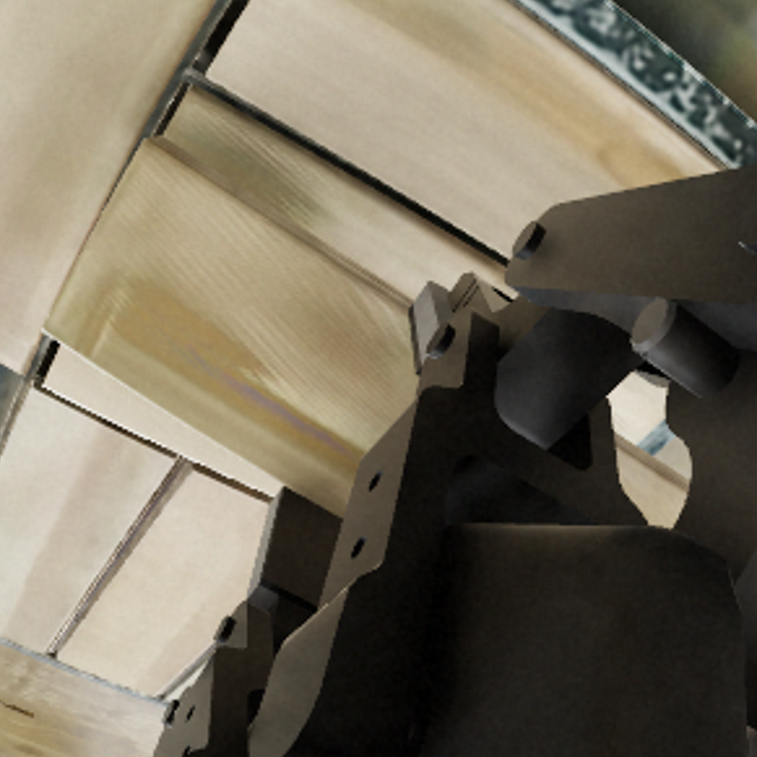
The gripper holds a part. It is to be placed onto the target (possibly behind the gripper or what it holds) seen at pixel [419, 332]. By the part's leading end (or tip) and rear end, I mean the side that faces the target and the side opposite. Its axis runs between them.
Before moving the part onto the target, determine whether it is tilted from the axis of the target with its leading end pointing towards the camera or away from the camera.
away

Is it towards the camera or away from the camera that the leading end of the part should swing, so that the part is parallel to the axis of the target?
towards

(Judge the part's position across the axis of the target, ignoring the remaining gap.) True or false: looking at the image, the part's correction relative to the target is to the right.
True

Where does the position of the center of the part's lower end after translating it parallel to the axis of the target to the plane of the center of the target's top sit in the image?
(403, 341)

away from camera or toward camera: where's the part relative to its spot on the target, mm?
away from camera, 2.4 mm

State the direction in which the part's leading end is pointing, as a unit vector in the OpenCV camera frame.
[-0.02, -0.25, 0.97]

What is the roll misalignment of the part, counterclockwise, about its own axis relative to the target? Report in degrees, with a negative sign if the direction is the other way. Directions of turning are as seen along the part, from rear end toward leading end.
-0.2

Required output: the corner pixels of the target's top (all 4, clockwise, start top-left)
(187, 87), (694, 393), (577, 498), (97, 257)

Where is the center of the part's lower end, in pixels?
(407, 419)
